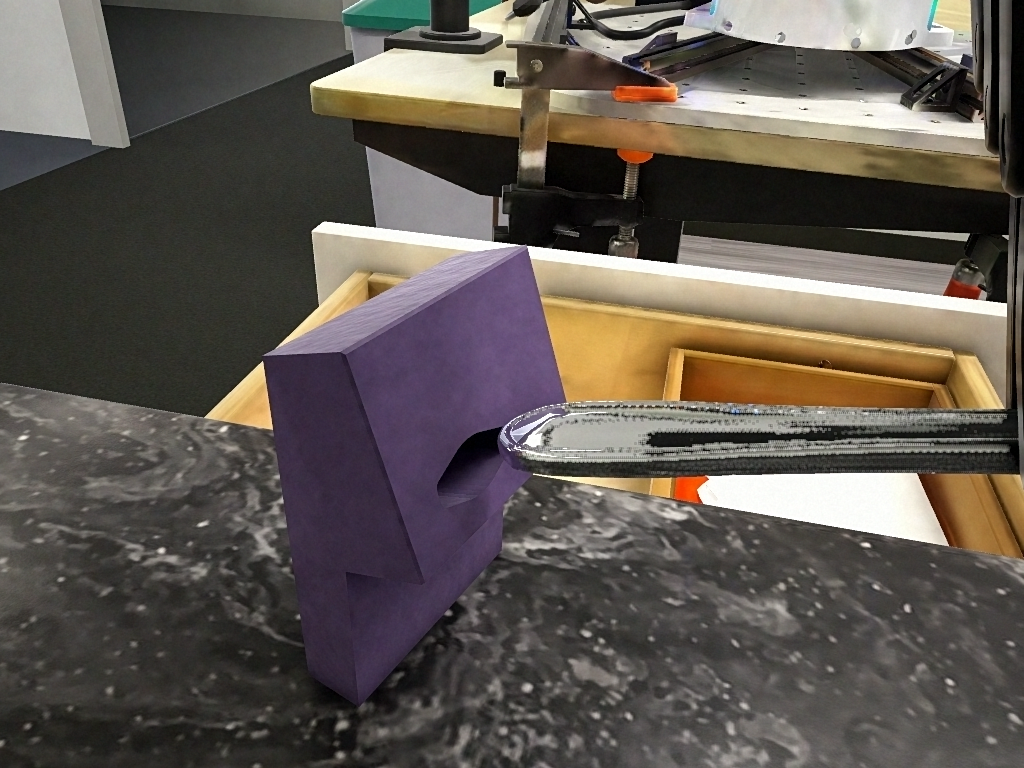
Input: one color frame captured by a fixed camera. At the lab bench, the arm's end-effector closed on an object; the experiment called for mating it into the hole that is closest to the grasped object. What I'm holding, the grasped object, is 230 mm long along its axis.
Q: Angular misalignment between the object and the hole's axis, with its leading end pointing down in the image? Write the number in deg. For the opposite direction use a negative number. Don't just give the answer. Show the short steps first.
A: Leading end at (502, 436)
50 mm back along its center line: (809, 432)
If it were straight, that would be at (799, 445)
The difference has a component of 14.6 px up in the image
At about 7.13 px/mm, that's 14.6 / 7.13 = 2.0 mm
Its back end leans asin(2.0 / 50) = 2° that way, so its leading end points down in the image
Answer: 2
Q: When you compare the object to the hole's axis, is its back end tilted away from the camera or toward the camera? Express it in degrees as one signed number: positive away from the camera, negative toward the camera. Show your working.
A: If it were straight, the object would be seen about 54° from end-on
It's seen about 63° from end-on
Its back end leans 63 - 54 = 9° away from the camera, so its leading end points toward the camera
Answer: 9
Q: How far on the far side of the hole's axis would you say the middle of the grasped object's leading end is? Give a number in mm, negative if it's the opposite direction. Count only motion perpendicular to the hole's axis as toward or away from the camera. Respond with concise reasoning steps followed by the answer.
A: Leading end at (502, 436), hole at (475, 465)
Gap along the axis ≈ 6.9 mm
Pushed straight in, it lands at (470, 435)
Its miss has a component of 6.2 px toward the camera
Scale that way ≈ 3.45 px/mm
Offset = 6.2 / 3.45 = 1.8 mm
Answer: -1.8
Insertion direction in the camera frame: [-0.82, 0.01, 0.58]
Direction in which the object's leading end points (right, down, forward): [-0.89, 0.04, 0.45]
